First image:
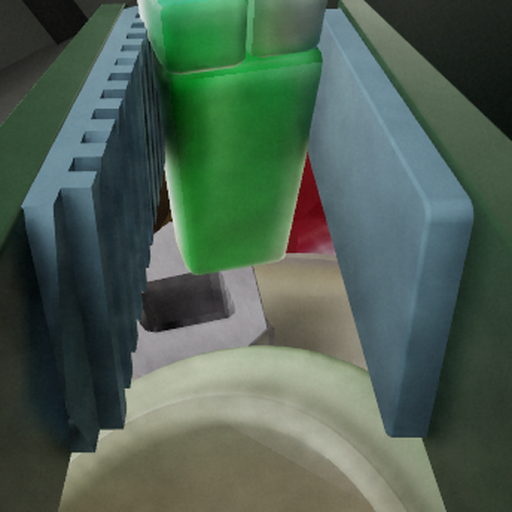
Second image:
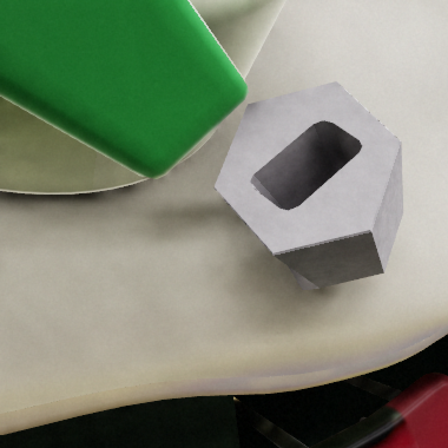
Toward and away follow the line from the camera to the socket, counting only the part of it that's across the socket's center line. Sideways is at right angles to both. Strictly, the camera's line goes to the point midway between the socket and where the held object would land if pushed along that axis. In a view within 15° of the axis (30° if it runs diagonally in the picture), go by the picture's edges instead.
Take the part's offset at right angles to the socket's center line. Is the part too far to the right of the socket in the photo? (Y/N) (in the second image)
N
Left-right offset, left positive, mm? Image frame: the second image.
13.6 mm
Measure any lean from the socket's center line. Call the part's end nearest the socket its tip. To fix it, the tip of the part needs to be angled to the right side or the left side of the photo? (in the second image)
It needs to be angled to the left side.
